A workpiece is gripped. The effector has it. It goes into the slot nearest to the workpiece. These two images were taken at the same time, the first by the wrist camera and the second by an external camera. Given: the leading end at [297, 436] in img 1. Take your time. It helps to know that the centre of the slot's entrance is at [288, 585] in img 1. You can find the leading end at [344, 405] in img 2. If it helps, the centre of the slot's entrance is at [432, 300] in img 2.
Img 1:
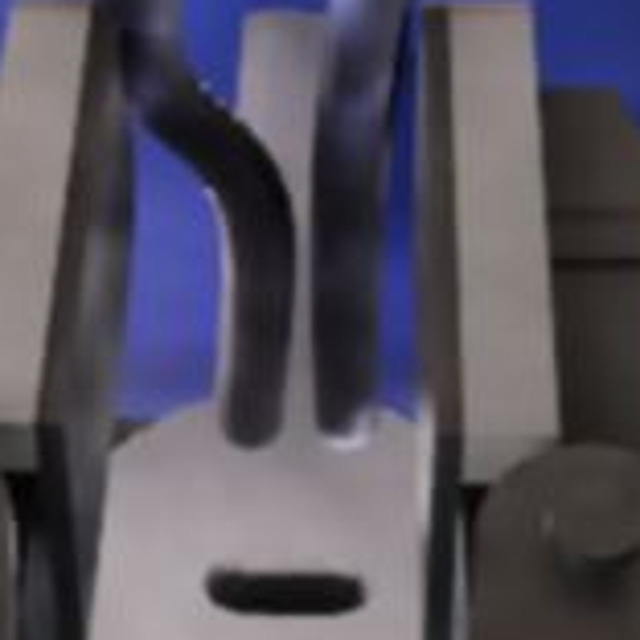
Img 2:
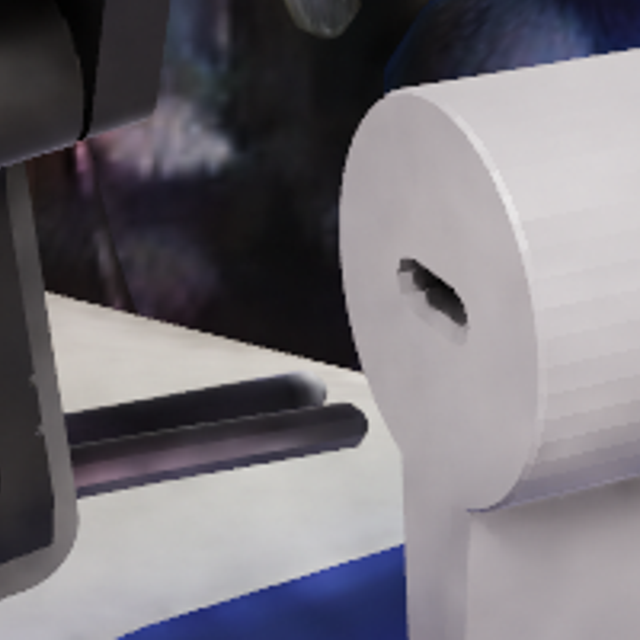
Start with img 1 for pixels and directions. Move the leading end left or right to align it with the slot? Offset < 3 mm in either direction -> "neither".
neither

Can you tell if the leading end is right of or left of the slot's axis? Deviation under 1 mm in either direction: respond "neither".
neither

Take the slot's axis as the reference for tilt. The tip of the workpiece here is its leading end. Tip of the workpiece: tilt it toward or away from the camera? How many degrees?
Toward, 2°

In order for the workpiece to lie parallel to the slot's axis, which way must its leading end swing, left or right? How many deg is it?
0°

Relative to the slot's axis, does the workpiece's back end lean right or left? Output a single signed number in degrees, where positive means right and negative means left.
0

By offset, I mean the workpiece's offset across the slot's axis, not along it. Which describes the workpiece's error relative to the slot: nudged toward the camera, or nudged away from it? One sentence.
It's nudged away from the camera.

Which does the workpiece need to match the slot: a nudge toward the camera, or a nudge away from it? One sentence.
It needs a nudge toward the camera.

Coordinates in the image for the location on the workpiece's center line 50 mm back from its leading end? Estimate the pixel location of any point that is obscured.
[321, 40]

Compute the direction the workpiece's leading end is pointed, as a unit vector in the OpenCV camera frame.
[0.01, 0.56, 0.83]

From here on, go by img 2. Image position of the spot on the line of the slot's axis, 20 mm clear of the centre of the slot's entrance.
[223, 342]

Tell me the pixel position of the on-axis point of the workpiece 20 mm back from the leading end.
[131, 442]

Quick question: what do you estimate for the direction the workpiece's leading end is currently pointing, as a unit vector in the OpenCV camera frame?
[0.91, -0.08, 0.41]

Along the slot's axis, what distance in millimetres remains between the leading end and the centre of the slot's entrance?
8.4 mm

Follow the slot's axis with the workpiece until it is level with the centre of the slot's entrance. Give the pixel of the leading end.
[429, 386]

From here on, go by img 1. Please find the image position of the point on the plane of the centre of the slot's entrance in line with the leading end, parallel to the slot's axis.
[294, 492]
